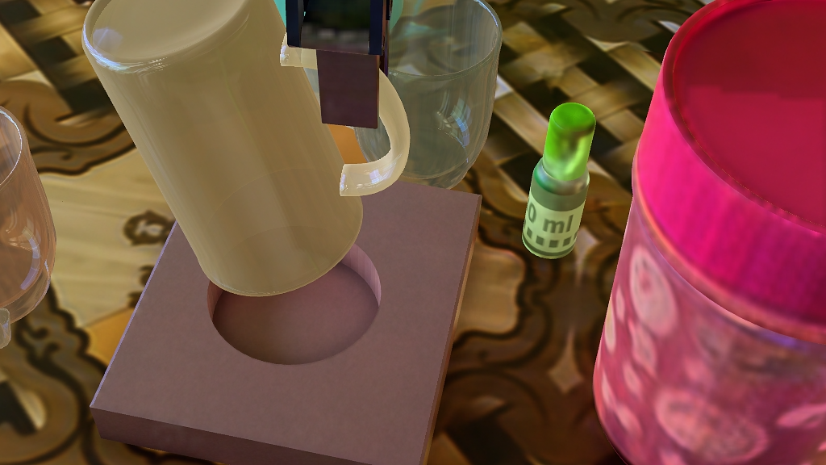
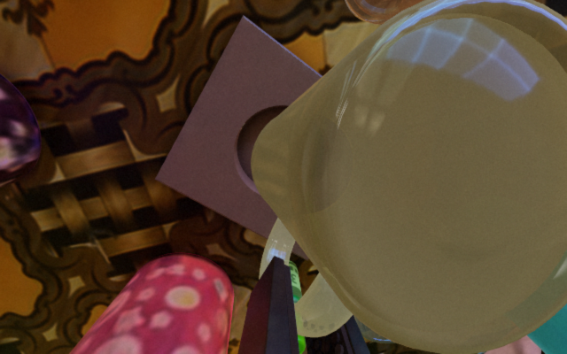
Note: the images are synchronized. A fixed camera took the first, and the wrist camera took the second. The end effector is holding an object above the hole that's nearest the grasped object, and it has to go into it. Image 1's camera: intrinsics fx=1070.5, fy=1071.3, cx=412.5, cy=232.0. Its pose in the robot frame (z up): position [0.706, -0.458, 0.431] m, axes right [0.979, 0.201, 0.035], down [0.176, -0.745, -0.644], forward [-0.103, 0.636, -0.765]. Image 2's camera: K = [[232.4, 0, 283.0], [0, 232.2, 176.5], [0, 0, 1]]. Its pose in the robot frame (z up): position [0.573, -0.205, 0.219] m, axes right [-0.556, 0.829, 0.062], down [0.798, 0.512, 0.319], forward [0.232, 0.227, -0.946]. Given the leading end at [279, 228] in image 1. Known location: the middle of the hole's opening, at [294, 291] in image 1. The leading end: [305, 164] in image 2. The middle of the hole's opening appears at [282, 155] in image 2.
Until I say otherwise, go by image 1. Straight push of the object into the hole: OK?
No. Tilt the object's tail end 15 degrees right and 4 degrees closer to the camera, pivoting on its leading end. Move the object 4.1 mm right and 14.7 mm closer to the camera. Then guide it straight in.
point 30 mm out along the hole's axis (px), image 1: [291, 251]
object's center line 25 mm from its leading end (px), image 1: [261, 191]
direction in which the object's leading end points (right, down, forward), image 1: [0.23, 0.65, 0.73]
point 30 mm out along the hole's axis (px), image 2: [284, 165]
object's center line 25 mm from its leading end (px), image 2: [316, 165]
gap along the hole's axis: 29.3 mm
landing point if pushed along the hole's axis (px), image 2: [300, 154]
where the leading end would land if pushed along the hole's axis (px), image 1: [283, 267]
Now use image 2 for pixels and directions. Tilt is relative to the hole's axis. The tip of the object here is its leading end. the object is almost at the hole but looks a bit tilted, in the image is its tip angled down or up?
its tip is angled down.
